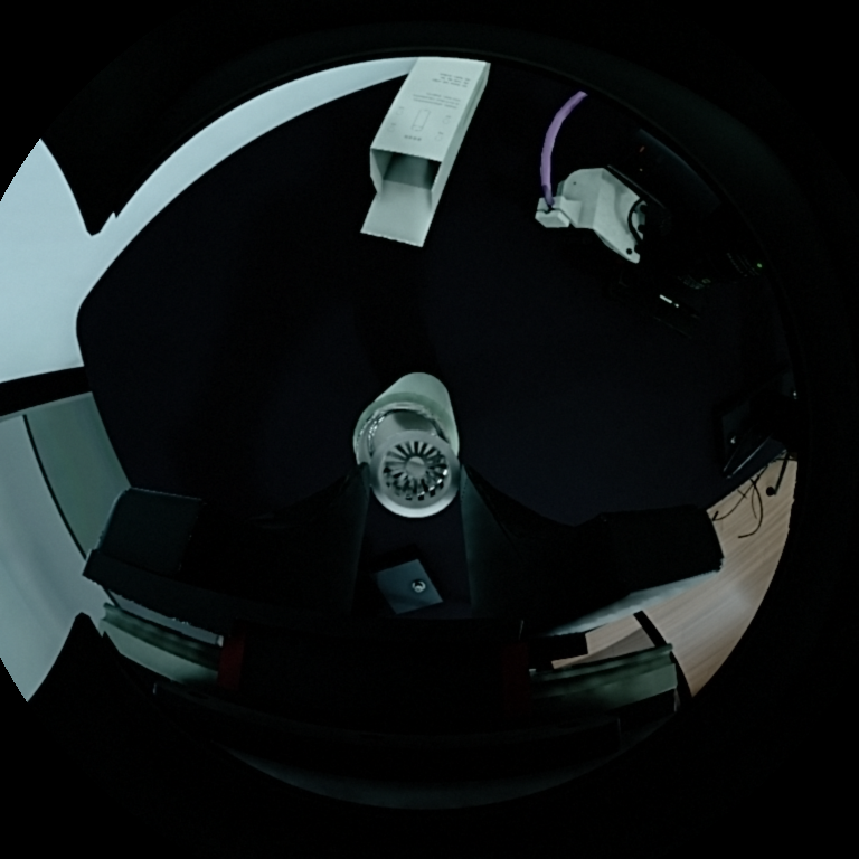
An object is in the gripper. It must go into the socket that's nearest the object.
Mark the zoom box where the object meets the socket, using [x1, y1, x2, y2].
[310, 350, 500, 540]
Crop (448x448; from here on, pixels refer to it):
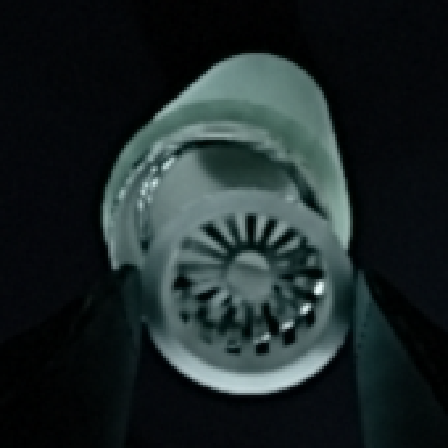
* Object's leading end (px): [250, 268]
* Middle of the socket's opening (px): [217, 245]
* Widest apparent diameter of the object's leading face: 144 px
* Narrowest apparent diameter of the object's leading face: 134 px
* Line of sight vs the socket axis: 19°
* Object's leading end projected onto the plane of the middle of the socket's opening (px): [252, 257]
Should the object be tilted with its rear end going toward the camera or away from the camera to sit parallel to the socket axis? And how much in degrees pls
1° away
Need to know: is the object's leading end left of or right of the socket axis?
Right
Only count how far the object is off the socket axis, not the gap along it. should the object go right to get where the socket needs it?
no
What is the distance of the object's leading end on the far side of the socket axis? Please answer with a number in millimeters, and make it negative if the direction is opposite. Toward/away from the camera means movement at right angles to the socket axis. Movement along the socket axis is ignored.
0.8
